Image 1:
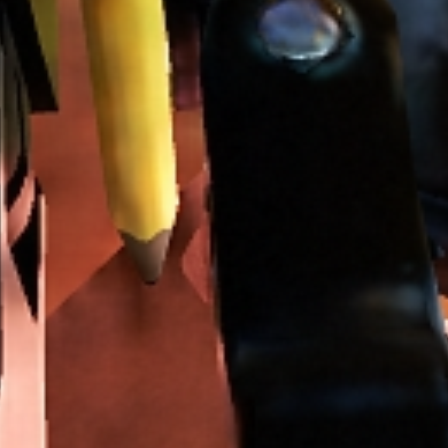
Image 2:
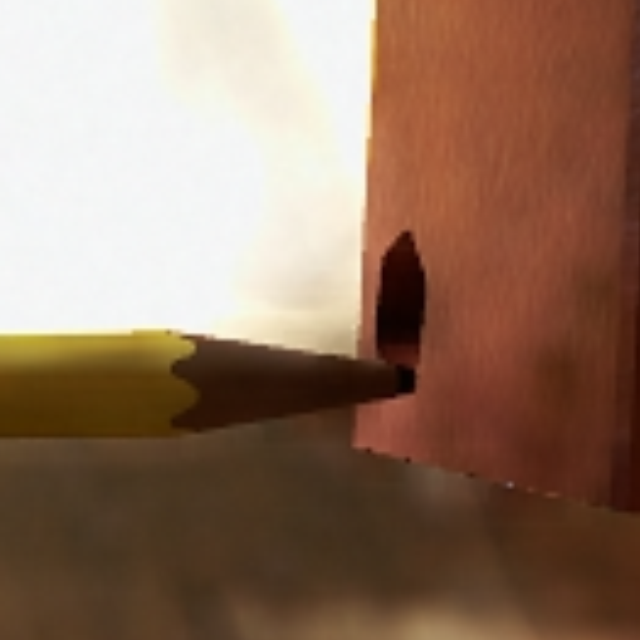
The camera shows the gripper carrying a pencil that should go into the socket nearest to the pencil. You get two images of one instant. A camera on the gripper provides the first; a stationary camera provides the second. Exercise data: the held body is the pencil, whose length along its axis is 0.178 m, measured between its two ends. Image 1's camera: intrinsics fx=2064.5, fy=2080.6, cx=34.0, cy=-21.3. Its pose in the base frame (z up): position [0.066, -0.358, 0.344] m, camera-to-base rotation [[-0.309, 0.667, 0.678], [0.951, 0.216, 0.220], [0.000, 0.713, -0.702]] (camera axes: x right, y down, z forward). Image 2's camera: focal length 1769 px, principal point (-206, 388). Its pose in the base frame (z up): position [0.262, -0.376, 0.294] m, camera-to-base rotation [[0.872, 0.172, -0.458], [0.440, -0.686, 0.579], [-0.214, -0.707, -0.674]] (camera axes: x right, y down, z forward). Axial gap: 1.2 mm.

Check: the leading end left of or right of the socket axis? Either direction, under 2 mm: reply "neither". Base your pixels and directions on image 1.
left

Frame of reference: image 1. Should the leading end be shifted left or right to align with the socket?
right

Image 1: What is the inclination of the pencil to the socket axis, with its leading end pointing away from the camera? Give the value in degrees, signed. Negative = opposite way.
-4.3

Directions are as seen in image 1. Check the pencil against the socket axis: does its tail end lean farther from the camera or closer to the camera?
farther

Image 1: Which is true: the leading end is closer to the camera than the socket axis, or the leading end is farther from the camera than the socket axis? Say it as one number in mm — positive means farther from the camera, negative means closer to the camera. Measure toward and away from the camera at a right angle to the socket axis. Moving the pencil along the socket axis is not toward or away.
-1.9
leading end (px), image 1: (150, 279)
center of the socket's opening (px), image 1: (233, 260)
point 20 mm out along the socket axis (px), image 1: (228, 182)
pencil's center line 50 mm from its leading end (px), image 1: (124, 27)
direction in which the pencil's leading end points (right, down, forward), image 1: [0.10, 0.59, 0.80]
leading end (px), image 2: (417, 380)
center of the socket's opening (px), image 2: (399, 311)
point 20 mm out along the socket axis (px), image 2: (124, 303)
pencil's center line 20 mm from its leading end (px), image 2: (122, 384)
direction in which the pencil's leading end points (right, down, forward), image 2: [1.00, -0.01, -0.09]
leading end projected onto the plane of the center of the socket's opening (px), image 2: (435, 381)
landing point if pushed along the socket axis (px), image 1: (151, 284)
